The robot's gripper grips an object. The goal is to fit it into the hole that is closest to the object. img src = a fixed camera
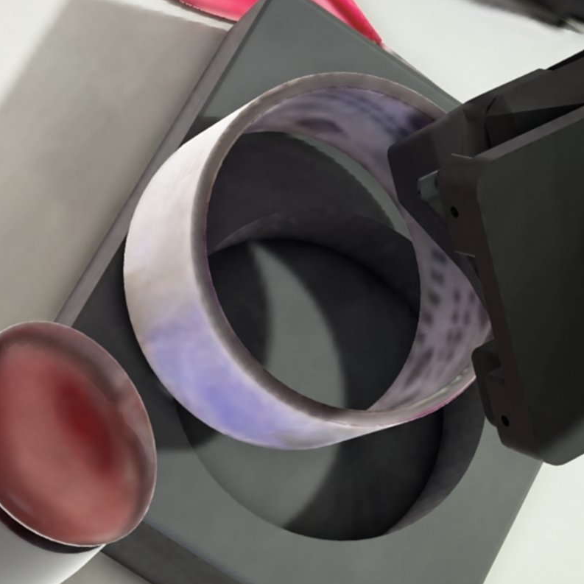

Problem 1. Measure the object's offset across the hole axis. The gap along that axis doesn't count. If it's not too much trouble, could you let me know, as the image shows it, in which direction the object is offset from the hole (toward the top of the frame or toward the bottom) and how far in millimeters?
Toward the top of the frame, 19.5 mm
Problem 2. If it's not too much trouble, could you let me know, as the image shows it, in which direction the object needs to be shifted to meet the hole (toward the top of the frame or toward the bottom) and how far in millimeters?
Toward the bottom of the frame, 19.5 mm
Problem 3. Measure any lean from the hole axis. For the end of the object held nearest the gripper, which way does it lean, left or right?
right
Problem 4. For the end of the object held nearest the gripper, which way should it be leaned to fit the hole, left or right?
left
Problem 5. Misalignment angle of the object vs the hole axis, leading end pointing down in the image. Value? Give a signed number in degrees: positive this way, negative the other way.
-4
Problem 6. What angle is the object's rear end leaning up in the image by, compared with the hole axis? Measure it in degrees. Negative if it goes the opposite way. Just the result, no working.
-4
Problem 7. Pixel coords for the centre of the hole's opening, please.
(331, 372)
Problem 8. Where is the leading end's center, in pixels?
(281, 282)
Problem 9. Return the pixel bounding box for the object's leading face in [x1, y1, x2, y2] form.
[124, 117, 431, 449]
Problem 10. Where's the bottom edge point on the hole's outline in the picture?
(332, 541)
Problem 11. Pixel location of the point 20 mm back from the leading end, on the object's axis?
(317, 266)
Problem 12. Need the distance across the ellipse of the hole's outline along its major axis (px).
342
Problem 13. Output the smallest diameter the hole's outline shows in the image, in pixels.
307
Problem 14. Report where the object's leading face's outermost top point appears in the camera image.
(287, 118)
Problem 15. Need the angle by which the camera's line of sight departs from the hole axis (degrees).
26
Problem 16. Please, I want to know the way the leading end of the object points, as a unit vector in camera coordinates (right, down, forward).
[-0.40, 0.16, 0.90]
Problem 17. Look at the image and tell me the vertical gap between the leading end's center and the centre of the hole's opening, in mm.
4.5
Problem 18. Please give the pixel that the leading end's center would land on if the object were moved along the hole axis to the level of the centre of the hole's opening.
(275, 287)
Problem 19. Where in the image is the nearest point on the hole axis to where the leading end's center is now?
(338, 367)
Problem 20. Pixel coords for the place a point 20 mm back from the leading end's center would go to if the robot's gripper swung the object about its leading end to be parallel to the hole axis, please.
(312, 259)
